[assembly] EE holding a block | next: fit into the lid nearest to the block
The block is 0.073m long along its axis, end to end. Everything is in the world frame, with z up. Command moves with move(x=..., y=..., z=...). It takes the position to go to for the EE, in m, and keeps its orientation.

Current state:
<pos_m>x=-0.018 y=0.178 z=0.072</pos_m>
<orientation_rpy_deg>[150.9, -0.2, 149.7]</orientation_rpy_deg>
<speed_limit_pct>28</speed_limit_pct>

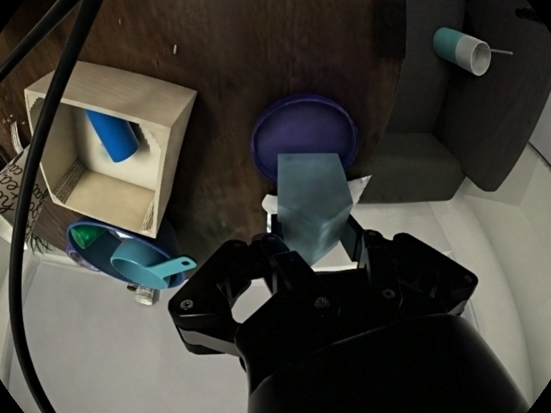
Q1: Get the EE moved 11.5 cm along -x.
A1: move(x=-0.133, y=0.178, z=0.072)
